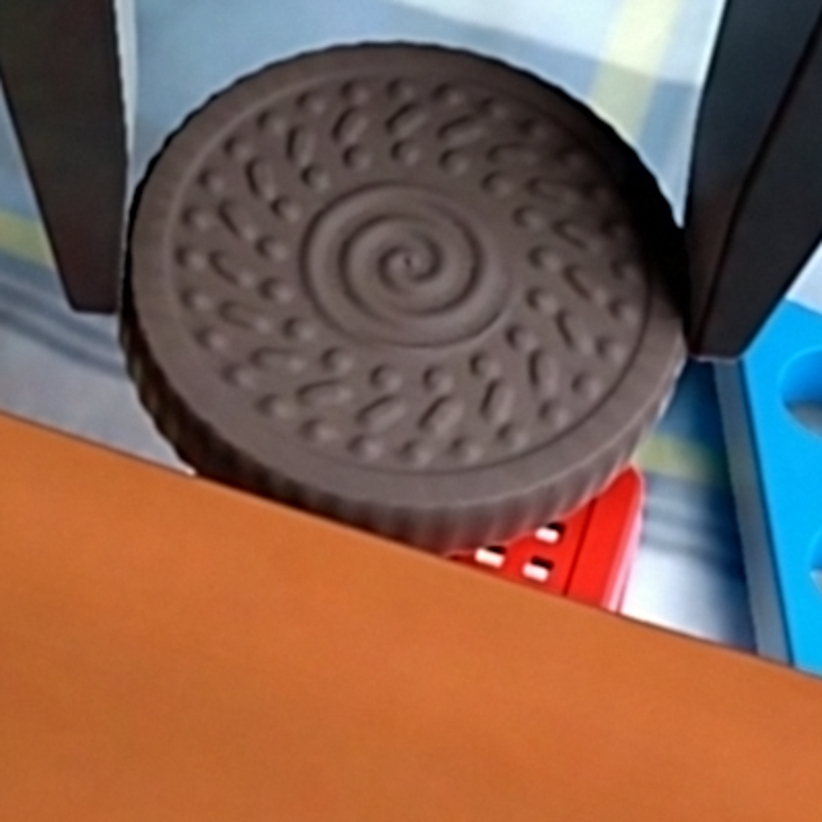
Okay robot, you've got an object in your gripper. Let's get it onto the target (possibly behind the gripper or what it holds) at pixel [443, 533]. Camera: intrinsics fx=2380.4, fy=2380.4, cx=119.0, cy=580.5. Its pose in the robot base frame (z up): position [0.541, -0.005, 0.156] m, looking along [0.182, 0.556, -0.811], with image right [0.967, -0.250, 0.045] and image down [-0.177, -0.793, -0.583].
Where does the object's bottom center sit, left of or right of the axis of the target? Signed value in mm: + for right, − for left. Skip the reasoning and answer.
-8

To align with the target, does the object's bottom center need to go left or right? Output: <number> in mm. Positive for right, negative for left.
8

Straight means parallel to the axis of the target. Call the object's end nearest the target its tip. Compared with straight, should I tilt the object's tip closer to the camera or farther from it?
Closer to the camera.

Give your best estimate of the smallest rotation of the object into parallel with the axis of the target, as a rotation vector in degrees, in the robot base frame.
[-9, 3, 0]

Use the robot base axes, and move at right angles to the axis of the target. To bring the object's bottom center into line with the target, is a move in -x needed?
Yes

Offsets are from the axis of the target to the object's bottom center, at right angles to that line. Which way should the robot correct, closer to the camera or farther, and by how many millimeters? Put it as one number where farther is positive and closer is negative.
-16 mm

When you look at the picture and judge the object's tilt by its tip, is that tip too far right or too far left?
The tip is too far left.

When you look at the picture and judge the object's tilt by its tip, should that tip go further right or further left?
The tip should go further right.

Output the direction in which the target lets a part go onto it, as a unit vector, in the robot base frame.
[0.00, 0.00, -1.00]

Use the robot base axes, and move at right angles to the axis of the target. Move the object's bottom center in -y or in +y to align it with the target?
-y
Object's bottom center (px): [393, 318]
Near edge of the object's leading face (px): [333, 559]
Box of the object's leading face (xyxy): [117, 97, 670, 563]
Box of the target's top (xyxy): [216, 356, 657, 730]
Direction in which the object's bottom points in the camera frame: [-0.04, 0.44, 0.90]
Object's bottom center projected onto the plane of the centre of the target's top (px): [383, 370]
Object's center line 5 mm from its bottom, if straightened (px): [402, 276]
